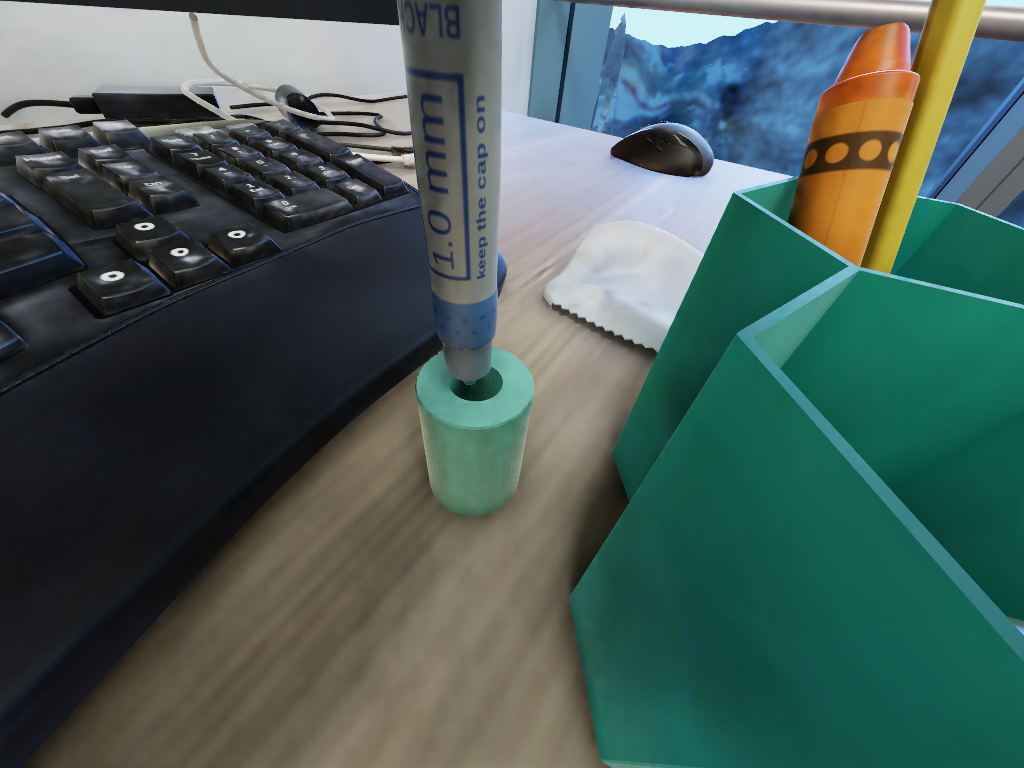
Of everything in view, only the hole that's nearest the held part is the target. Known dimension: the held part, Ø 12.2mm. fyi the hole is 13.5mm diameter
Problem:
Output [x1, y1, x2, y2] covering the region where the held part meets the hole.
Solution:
[320, 140, 650, 470]
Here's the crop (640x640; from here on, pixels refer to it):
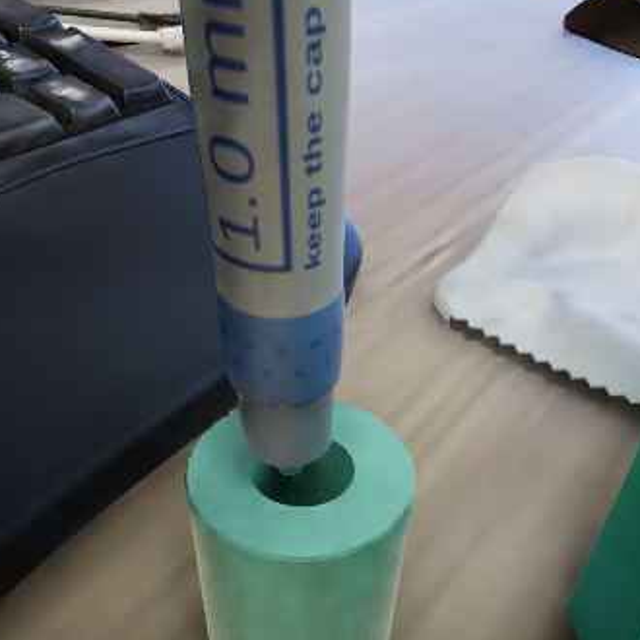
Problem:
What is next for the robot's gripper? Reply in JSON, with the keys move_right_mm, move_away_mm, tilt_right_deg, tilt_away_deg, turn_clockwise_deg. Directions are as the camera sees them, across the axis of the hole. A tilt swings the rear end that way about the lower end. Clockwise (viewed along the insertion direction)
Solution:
{"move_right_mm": 1.5, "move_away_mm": 2.7, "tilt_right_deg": 2, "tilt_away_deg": 3, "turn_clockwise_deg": 0}
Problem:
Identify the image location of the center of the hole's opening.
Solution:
(302, 467)
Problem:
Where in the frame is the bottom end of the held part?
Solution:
(290, 471)
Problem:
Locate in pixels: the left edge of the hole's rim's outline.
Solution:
(248, 467)
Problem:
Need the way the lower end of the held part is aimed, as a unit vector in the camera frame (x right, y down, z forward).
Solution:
[-0.05, 0.66, 0.75]
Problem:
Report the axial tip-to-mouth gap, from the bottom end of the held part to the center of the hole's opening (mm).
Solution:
2.0
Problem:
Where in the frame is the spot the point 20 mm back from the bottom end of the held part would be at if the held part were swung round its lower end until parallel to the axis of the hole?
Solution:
(289, 333)
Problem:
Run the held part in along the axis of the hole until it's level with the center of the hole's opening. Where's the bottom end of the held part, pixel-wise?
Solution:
(290, 483)
